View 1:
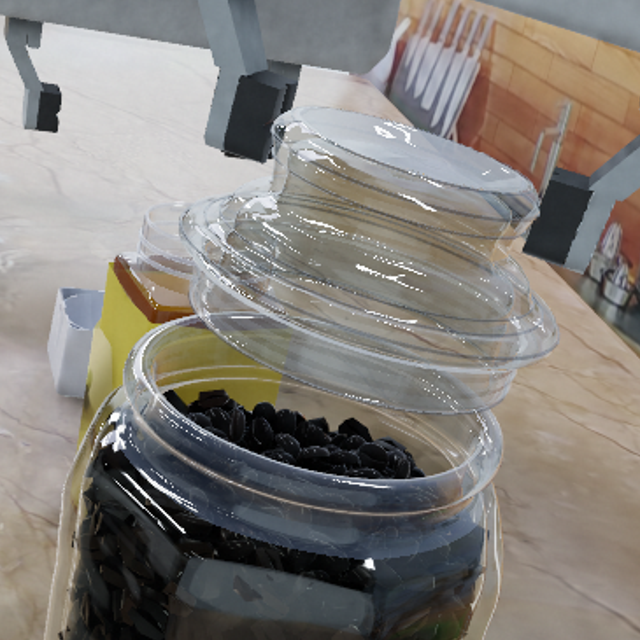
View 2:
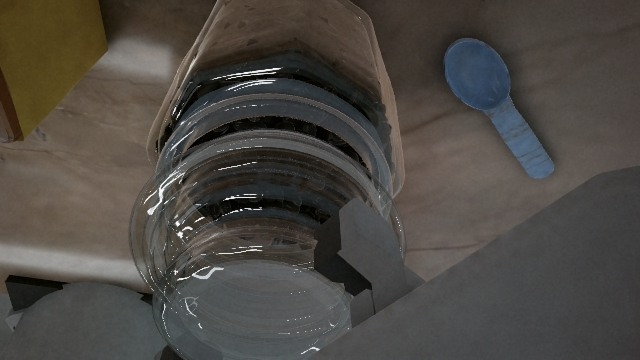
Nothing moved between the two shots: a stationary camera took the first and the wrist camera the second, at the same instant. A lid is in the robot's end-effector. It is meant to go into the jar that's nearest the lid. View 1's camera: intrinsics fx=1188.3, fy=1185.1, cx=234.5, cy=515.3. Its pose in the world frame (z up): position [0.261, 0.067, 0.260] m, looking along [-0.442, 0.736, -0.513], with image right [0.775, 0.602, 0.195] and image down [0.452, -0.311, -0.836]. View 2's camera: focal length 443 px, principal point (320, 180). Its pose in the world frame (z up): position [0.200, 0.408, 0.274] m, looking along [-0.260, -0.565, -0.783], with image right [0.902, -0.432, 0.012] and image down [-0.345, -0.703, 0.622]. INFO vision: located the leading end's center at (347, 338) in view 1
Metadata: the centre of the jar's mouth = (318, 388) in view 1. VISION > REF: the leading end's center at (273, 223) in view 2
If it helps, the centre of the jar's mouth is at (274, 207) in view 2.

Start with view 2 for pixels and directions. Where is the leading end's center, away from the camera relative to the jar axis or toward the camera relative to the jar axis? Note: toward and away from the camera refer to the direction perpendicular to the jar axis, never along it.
Toward
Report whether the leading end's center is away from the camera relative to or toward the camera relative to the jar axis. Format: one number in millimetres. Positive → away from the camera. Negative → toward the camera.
-4.4
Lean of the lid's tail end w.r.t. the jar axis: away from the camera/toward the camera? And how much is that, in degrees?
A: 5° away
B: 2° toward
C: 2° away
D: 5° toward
D
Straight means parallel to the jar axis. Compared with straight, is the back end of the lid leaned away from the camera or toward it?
Toward the camera
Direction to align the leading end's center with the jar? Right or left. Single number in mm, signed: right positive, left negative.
0.0
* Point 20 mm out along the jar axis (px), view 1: (337, 314)
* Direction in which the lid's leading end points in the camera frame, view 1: [-0.26, 0.84, 0.47]
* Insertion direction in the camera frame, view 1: [-0.20, 0.84, 0.51]
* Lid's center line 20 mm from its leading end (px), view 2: (268, 261)
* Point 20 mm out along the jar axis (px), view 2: (271, 243)
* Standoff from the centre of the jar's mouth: 13.9 mm
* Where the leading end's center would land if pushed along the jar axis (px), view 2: (275, 199)
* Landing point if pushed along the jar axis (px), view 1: (334, 389)
